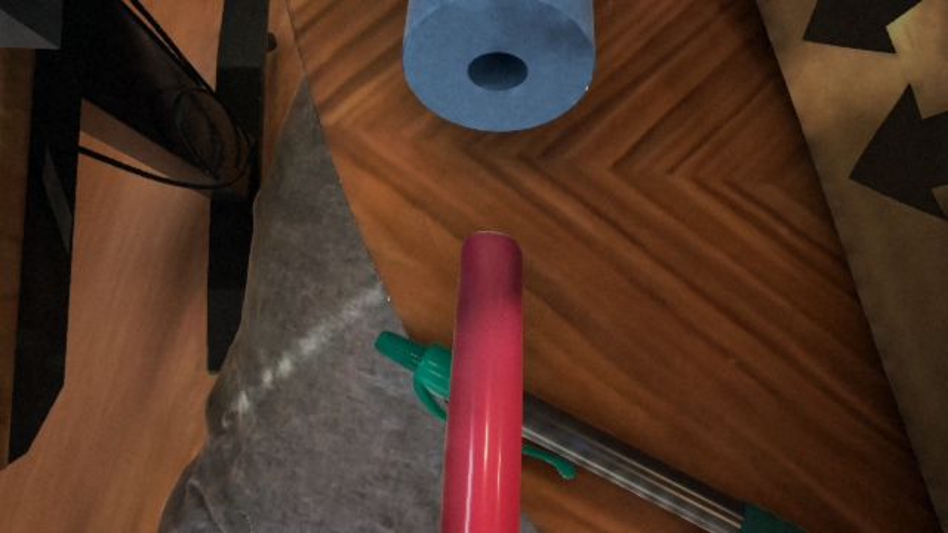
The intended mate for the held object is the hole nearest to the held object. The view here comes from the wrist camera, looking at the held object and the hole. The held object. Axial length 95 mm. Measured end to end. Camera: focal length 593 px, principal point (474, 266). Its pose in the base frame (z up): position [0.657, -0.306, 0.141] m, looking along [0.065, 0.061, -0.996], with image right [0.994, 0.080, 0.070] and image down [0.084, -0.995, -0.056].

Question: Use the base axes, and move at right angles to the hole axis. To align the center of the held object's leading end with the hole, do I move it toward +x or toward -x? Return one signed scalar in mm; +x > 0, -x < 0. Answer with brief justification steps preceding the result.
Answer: Move to the right ≈ -0.2 mm, along [0.99, 0.04, 0.09]
Move away from the viewer ≈ 2.3 mm, along [0.10, -0.36, -0.93]
x: -0.2 × 0.99 + 2.3 × 0.1 = 0.0 mm
Final answer: 0.0
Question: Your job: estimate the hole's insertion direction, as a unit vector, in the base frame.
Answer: [0.00, 0.93, -0.36]
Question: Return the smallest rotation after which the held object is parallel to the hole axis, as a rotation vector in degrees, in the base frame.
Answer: [-5, 0, 0]
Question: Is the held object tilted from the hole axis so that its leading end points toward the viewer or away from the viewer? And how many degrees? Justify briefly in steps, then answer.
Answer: Leading end at (491, 234)
30 mm back along its center line: (482, 434)
If it were straight, that would be at (483, 432)
The difference has a component of 3.0 px away from the viewer
At about 1.21 px/mm, that's 3.0 / 1.21 = 2.5 mm
Its tail end leans asin(2.5 / 30) = 5° that way, so its leading end points toward the viewer
Final answer: Toward, 5 deg
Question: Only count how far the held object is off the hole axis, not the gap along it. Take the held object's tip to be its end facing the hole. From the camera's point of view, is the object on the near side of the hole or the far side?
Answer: The near side.
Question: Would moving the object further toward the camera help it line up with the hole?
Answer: No
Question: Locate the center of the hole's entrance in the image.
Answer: (497, 72)
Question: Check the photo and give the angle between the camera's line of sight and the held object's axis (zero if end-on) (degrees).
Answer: 67 deg
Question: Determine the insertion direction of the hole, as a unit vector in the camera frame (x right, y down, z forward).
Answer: [0.05, -0.91, 0.42]
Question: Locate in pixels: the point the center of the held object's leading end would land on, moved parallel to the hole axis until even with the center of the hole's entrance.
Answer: (498, 63)
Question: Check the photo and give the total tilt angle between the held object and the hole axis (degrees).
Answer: 5 deg
